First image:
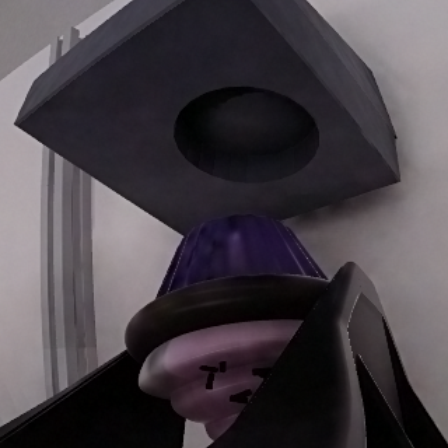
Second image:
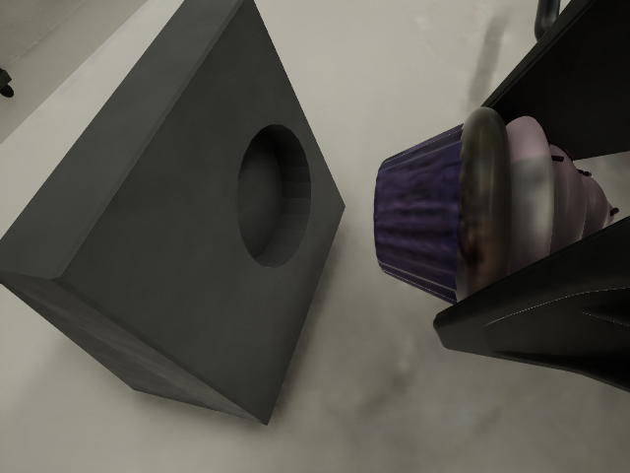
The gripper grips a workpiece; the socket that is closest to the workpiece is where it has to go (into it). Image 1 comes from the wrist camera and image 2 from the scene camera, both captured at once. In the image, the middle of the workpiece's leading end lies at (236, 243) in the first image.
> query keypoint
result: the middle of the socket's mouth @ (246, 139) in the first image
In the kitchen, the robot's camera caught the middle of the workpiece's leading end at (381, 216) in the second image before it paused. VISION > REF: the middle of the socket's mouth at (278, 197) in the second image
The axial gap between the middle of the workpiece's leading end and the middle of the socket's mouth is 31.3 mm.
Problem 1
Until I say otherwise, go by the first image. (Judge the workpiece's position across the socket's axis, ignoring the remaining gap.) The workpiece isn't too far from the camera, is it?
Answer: Yes, it is.
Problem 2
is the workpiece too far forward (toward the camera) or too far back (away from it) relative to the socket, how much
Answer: too far back, 3.8 mm
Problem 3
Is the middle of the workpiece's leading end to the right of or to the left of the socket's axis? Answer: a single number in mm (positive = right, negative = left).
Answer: -0.3
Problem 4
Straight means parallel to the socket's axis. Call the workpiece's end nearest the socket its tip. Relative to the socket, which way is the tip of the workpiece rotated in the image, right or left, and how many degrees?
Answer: Left, 10 degrees
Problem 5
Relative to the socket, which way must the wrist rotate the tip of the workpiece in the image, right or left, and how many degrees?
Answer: Right, 10 degrees
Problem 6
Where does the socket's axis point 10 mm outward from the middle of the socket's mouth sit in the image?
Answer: (243, 167)
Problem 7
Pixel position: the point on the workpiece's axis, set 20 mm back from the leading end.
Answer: (245, 316)
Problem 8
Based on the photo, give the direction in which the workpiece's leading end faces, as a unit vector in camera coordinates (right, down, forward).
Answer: [-0.11, -0.84, 0.53]
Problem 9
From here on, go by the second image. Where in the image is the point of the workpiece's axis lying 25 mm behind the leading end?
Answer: (483, 216)
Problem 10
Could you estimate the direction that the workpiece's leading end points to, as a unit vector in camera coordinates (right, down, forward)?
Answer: [-0.96, -0.01, 0.29]
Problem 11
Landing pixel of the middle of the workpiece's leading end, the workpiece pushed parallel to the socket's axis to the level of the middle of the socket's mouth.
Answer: (279, 210)
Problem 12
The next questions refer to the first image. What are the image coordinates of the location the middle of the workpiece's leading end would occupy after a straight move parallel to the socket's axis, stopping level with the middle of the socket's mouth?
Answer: (244, 148)
